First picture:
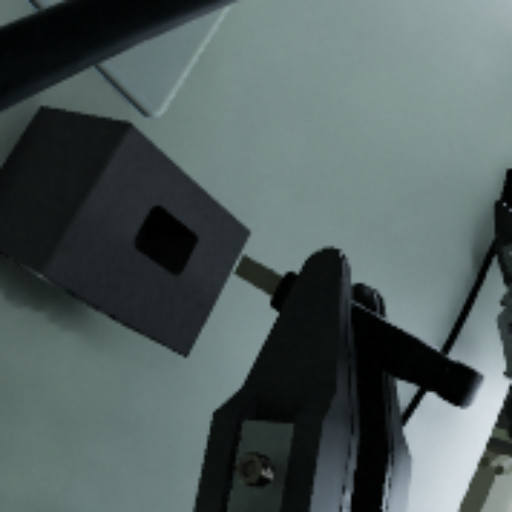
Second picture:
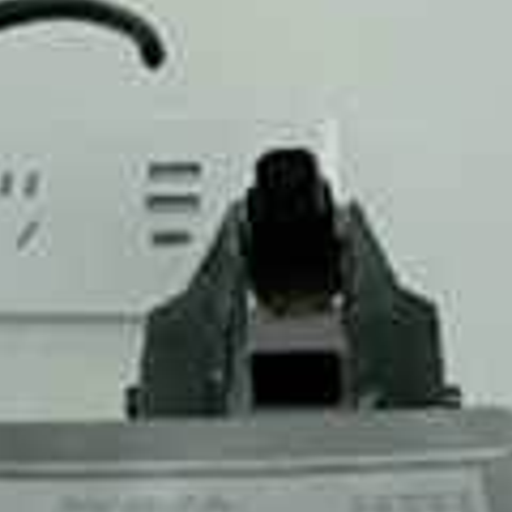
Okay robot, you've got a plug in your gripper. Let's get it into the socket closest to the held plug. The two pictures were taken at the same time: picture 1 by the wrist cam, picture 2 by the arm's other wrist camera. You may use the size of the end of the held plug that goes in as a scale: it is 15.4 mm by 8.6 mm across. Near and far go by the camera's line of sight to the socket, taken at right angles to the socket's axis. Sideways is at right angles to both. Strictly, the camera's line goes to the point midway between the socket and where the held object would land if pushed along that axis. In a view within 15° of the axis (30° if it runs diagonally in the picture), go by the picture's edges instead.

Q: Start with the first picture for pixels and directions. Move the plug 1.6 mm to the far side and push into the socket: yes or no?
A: No. That move goes the wrong way. Tilt the plug's rear end 9 degrees toward the top of the picture and 2 degrees to the far side, pivoting on its leading end. Roll it 8 degrees clockwise, as seen from its rear end. Move the plug 1.6 mm to the near side. Then guide it straight in.

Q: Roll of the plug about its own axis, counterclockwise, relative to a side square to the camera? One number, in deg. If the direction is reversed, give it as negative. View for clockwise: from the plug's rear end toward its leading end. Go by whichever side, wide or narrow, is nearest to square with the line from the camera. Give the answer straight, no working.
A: 3

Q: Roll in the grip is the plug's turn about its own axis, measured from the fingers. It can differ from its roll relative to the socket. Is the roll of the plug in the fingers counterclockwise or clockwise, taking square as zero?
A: counterclockwise

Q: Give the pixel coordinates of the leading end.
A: (255, 272)

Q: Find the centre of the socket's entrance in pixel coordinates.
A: (167, 241)

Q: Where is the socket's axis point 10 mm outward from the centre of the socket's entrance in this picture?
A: (195, 251)

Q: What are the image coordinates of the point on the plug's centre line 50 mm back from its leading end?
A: (453, 381)

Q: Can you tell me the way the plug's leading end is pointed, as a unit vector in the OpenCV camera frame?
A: [-0.72, -0.24, 0.65]

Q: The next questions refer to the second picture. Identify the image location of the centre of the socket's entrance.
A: (294, 378)

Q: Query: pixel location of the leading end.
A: (299, 307)

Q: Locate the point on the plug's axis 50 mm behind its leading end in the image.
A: (288, 181)

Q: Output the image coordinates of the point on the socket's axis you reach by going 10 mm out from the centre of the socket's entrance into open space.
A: (292, 354)

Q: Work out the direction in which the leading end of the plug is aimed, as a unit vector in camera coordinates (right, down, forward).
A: [0.06, 0.49, 0.87]

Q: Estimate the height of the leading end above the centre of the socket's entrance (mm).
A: 26.7 mm

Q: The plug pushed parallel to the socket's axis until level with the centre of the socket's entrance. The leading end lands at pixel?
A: (303, 377)

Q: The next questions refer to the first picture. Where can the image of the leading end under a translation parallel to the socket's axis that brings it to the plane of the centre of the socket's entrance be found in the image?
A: (171, 243)
